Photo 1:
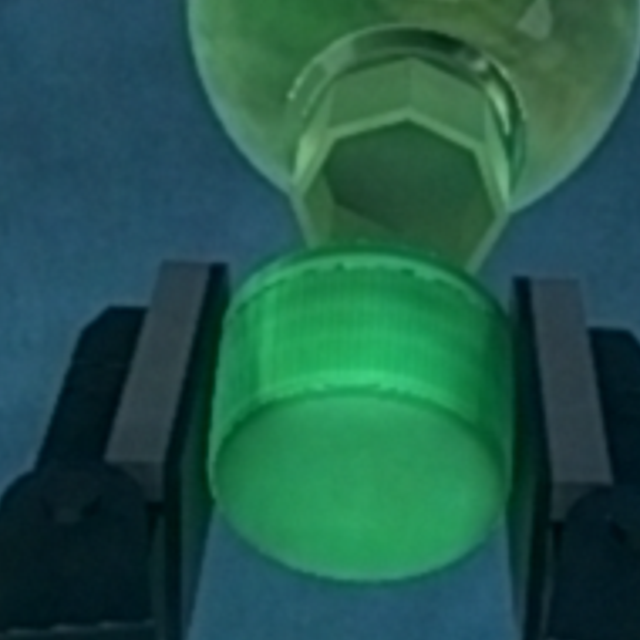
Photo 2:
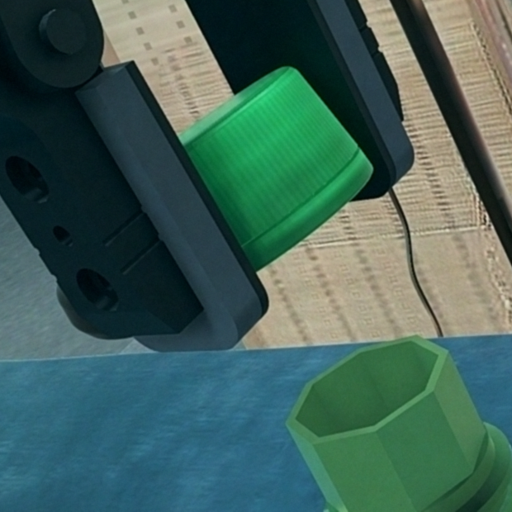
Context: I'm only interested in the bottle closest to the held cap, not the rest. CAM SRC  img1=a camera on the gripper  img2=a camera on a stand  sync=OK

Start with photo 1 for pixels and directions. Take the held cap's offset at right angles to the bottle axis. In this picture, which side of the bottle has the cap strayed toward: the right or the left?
It has strayed toward the left.

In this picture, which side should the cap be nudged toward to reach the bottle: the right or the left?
It should be nudged toward the right.

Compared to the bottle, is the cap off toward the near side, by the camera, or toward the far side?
Toward the far side, 3.7 mm.

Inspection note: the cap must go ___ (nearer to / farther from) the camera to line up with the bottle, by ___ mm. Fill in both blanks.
Nearer to, 3.7 mm

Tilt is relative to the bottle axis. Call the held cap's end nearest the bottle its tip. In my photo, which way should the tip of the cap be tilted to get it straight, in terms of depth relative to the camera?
Away from the camera
